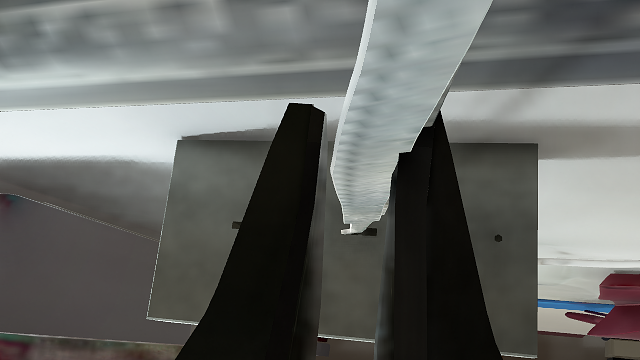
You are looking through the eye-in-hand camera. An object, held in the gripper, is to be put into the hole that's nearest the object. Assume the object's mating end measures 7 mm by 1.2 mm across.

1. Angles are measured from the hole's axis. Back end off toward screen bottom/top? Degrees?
Toward screen bottom, 7°
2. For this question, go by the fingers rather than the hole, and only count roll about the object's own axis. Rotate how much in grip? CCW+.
-12°
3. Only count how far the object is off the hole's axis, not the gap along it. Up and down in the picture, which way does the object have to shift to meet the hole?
Up
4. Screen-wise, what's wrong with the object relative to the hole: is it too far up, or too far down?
It's too far down on the screen.
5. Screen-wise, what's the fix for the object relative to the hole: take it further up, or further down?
Take it further up on the screen.
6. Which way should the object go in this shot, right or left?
It should go right.
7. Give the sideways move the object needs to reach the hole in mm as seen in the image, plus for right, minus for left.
+2.5 mm
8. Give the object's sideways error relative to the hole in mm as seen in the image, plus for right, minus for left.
-2.5 mm
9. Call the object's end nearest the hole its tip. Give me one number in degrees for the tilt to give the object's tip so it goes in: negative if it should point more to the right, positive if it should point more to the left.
-12°
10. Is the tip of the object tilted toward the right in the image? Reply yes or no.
no
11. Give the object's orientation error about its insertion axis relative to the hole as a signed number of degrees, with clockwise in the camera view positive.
-11°
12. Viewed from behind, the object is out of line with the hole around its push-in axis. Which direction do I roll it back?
Clockwise
